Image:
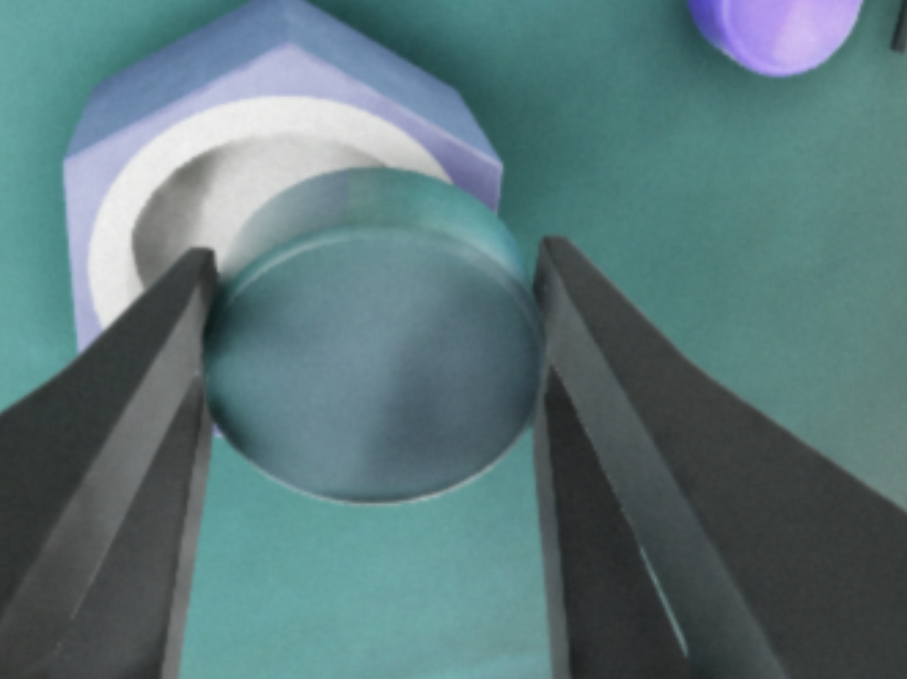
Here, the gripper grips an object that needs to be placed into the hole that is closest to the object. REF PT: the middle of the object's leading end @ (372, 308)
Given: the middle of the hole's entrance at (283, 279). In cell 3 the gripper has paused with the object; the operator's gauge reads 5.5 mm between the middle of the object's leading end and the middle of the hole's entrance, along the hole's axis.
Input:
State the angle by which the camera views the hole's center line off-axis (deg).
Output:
30°
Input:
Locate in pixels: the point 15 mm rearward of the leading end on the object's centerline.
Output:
(373, 381)
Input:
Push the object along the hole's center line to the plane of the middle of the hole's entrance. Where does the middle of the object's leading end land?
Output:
(367, 286)
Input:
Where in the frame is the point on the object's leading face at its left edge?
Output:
(218, 322)
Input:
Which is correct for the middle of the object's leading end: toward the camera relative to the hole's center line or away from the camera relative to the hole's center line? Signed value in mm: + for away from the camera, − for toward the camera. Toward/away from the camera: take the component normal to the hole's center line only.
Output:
3.0
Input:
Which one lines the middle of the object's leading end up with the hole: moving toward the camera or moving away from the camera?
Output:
Toward
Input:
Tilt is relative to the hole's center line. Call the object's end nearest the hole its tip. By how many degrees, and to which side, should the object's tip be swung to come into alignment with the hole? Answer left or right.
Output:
7 degrees, left
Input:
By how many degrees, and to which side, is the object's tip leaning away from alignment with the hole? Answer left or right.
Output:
7 degrees, right
